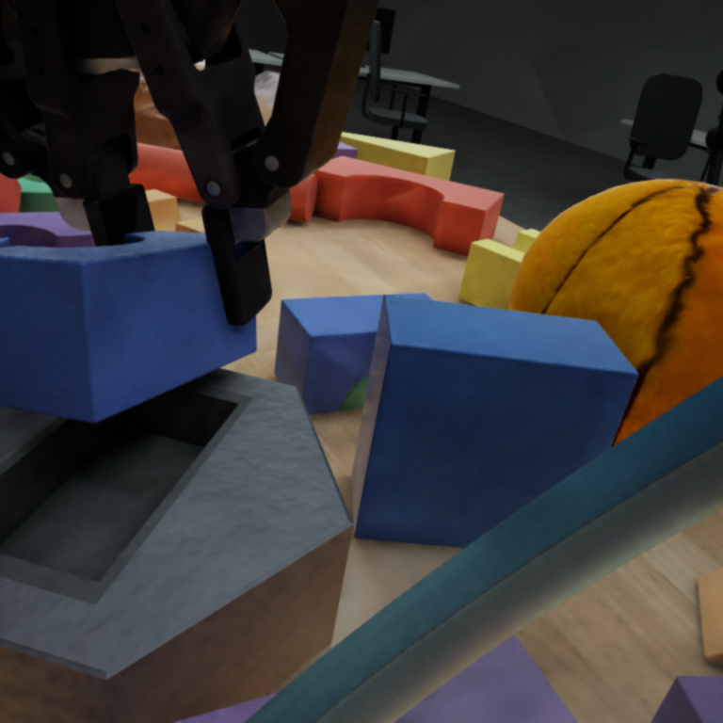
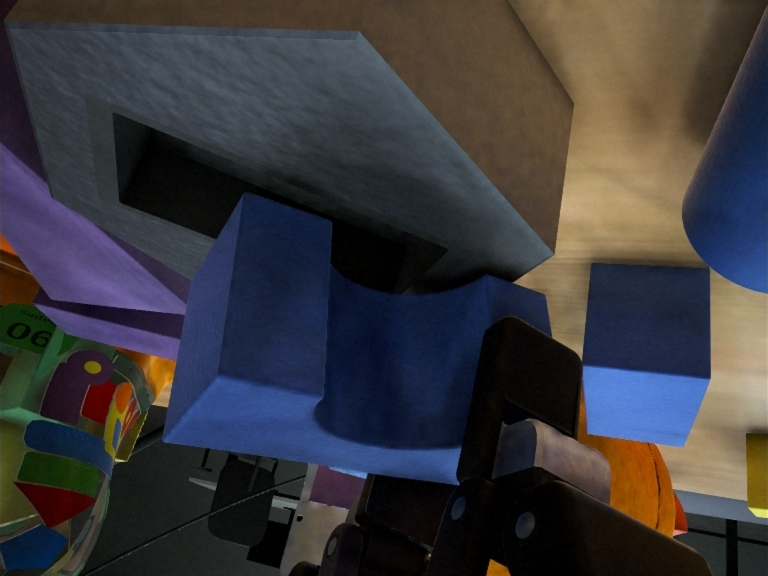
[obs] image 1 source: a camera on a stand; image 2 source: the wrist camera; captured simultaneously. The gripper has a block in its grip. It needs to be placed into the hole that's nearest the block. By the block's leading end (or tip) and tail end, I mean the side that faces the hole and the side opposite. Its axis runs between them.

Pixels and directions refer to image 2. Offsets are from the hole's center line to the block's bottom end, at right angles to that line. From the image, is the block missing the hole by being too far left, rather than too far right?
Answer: No
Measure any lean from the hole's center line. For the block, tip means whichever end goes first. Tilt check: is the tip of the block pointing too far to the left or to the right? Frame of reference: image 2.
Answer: left
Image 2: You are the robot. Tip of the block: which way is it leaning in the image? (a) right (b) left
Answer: b
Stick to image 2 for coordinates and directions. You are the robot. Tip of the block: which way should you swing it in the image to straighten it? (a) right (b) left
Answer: a
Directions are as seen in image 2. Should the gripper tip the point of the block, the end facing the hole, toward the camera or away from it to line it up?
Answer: Toward the camera
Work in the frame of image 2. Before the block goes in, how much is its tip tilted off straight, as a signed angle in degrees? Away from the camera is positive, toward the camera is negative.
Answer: +8°
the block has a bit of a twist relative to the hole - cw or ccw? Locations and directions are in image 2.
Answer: cw
